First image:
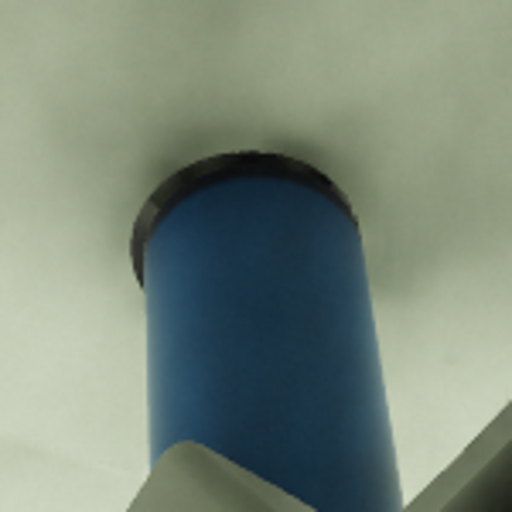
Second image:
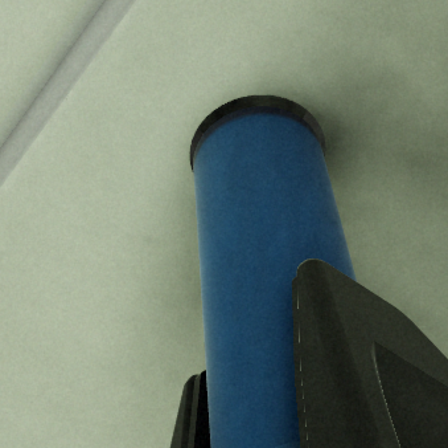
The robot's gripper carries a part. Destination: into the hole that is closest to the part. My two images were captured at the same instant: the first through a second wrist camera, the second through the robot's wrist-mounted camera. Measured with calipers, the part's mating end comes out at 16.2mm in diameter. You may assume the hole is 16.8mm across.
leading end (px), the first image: [252, 251]
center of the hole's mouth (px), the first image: [245, 248]
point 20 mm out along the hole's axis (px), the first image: [261, 423]
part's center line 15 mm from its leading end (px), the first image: [263, 379]
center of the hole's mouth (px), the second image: [258, 154]
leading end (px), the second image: [257, 159]
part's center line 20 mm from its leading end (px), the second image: [275, 265]
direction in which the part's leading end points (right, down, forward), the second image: [-0.10, -0.58, 0.81]
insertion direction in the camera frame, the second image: [-0.09, -0.59, 0.81]
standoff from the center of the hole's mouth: 0.5 mm
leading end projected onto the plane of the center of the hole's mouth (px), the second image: [257, 157]
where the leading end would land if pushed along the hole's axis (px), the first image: [252, 248]

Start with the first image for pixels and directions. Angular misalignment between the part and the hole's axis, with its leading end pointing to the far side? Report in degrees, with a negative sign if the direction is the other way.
0

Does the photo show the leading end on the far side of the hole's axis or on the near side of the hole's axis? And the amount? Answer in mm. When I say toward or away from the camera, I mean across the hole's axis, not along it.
0.0 mm

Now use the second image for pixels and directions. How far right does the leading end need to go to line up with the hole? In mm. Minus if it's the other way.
+0.1
